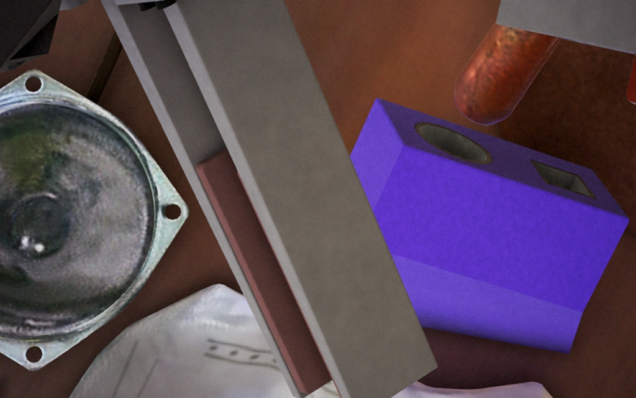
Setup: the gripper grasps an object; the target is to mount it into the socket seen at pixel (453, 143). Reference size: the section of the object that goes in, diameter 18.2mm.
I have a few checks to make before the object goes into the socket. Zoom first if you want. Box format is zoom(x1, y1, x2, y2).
zoom(340, 30, 580, 270)
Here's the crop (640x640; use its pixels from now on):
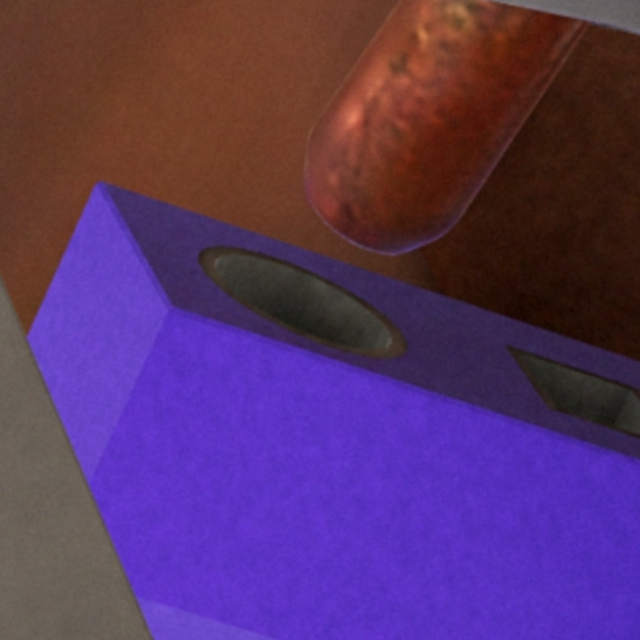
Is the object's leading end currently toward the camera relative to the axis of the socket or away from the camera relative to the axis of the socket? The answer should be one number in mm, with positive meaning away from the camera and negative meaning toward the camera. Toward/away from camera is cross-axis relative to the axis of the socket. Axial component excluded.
-19
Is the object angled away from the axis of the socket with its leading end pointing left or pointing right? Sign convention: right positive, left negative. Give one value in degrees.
-9
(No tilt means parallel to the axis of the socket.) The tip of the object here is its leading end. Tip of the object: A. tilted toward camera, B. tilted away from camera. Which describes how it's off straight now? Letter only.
B
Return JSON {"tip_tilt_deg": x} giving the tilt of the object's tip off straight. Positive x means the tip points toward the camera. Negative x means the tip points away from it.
{"tip_tilt_deg": -7}
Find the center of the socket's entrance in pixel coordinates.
[303, 301]
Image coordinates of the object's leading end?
[351, 222]
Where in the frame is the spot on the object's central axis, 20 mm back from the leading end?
[453, 74]
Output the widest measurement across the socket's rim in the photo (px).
195 px
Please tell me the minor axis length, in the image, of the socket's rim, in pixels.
54 px
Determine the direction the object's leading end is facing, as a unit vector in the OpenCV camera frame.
[-0.49, 0.74, 0.45]
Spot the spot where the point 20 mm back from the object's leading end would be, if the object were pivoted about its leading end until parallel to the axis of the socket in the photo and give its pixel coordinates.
[430, 53]
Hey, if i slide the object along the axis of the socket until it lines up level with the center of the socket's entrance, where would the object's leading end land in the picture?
[291, 350]
